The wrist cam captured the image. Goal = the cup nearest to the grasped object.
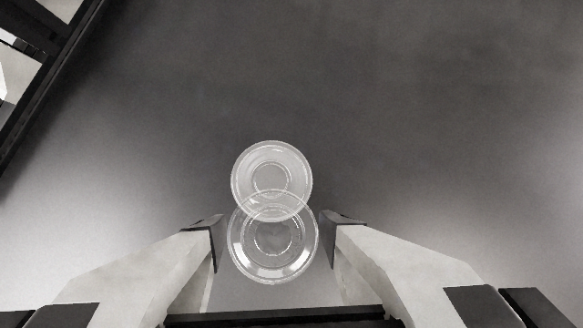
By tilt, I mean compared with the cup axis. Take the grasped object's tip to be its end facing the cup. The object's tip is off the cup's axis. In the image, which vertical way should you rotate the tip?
Up

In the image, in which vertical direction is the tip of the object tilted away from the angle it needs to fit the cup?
Down

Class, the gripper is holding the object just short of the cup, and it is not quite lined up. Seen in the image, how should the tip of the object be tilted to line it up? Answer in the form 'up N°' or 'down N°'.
up 8°

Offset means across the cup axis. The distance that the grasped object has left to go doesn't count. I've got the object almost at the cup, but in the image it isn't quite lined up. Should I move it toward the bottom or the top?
top

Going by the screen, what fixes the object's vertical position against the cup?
Bring it higher

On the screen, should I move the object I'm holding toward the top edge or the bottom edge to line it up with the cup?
top
